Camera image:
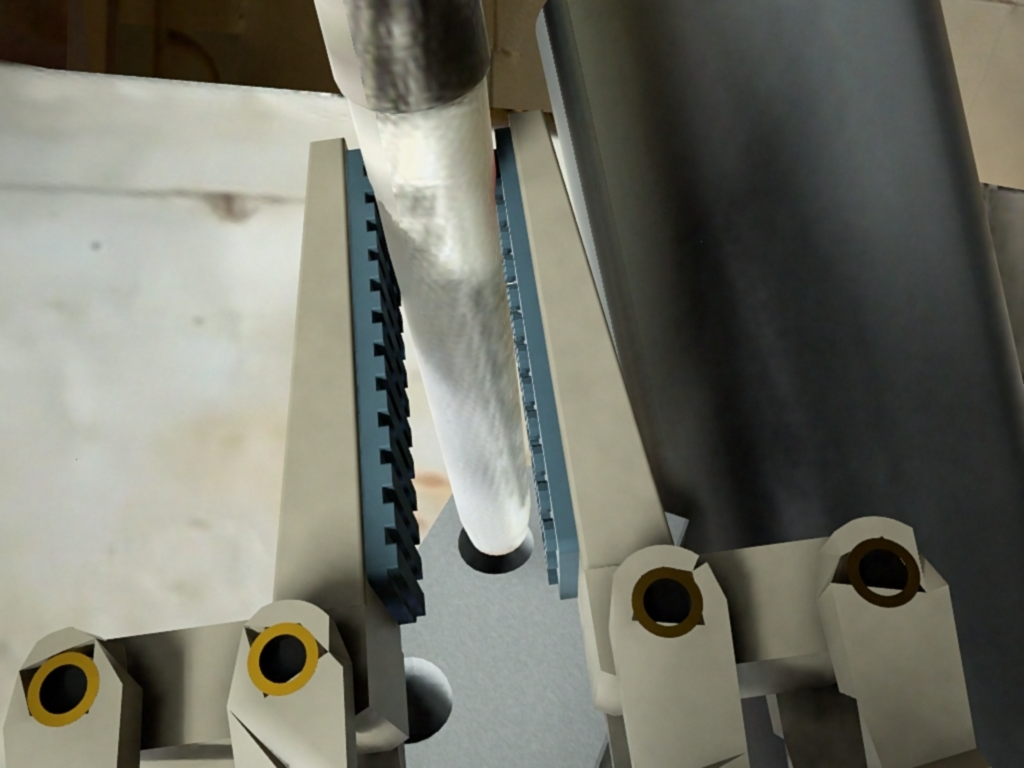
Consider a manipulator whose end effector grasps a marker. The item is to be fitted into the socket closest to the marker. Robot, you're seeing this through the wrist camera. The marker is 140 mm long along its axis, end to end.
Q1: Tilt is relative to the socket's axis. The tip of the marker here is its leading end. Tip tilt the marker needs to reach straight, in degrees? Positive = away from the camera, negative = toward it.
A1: -11°

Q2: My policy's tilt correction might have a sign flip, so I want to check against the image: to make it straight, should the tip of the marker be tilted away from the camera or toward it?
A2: The tip should be tilted toward the camera.

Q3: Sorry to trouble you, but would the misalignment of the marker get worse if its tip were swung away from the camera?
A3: Yes

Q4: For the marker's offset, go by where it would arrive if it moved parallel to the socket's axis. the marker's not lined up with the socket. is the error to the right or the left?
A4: to the right

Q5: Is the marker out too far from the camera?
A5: No

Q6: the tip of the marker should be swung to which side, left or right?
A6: left
